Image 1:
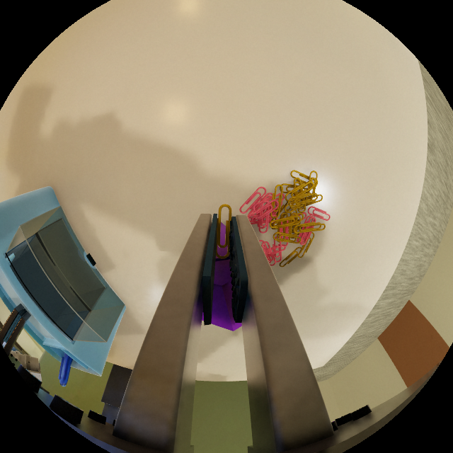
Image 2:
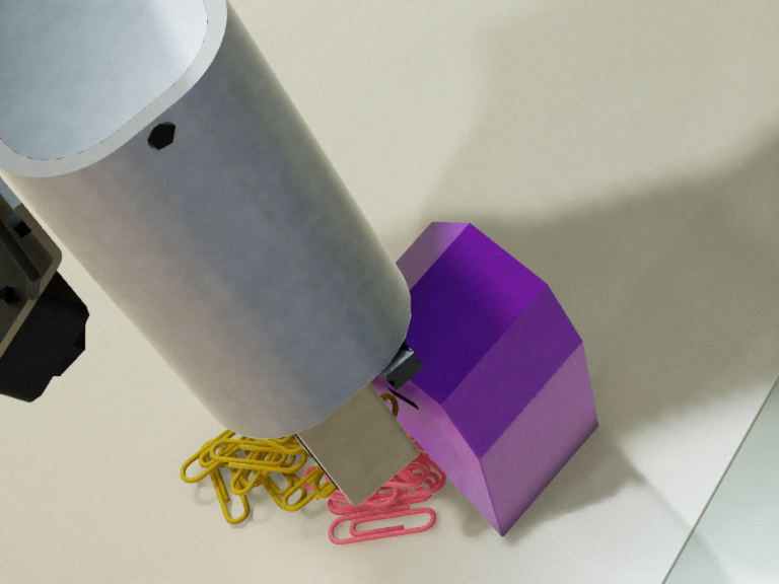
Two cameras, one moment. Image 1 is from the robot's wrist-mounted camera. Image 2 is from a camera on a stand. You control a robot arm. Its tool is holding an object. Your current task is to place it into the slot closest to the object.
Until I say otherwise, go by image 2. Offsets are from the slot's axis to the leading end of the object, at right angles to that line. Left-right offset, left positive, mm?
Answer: 2 mm
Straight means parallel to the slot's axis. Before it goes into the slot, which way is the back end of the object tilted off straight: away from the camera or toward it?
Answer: The back end is tilted 23° away from the camera.
